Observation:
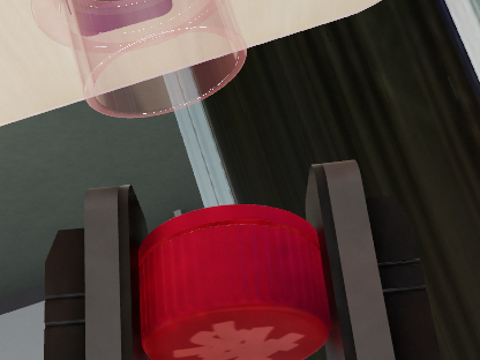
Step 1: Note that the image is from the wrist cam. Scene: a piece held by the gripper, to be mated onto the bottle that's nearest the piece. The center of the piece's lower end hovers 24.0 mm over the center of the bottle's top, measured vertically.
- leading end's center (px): (228, 252)
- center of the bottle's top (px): (166, 77)
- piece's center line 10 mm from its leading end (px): (234, 309)
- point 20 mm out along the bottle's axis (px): (206, 201)
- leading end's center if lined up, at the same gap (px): (215, 228)
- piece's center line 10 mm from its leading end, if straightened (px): (247, 311)
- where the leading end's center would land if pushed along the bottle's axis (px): (186, 121)
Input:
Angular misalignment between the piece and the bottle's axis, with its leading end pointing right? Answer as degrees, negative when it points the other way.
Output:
10.9
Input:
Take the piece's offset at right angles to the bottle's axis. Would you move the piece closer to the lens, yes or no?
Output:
Yes
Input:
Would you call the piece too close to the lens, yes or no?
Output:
No
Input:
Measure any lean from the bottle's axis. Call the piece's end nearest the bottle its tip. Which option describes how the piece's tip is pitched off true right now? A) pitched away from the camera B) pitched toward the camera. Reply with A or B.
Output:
A
